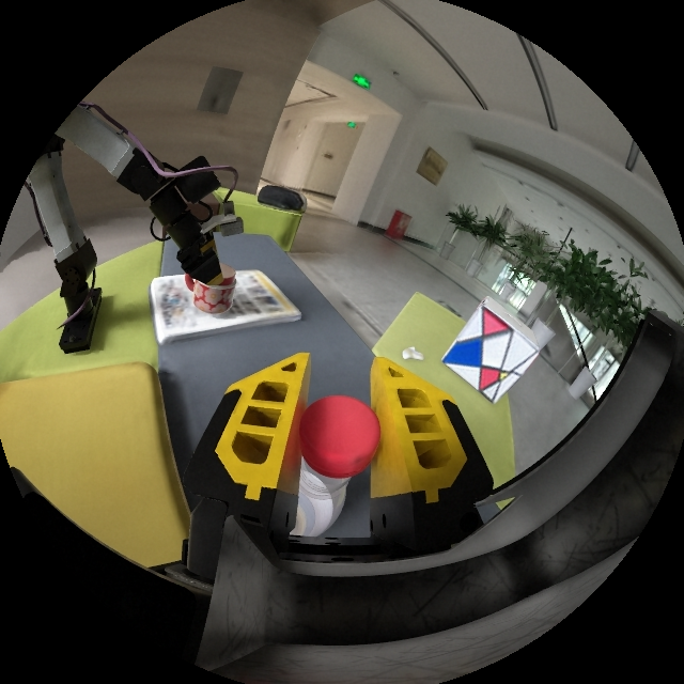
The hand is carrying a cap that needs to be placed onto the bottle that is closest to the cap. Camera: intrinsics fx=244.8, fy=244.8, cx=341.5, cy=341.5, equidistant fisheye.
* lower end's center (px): [337, 445]
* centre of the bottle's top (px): [328, 462]
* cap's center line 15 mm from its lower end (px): [340, 426]
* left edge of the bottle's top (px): [300, 457]
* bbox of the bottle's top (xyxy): [300, 438, 354, 488]
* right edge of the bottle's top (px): [354, 465]
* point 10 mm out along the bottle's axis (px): [334, 454]
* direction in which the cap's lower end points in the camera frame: [-0.08, 0.80, 0.59]
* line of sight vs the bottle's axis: 29°
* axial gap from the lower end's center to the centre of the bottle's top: 23 mm
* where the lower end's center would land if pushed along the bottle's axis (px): [322, 465]
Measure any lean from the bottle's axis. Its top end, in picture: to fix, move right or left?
right
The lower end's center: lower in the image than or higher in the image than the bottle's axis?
lower
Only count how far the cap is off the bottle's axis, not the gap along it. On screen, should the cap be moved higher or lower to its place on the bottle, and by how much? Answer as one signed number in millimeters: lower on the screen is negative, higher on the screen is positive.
+2 mm
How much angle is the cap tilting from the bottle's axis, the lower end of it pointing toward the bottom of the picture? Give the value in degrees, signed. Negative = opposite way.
1
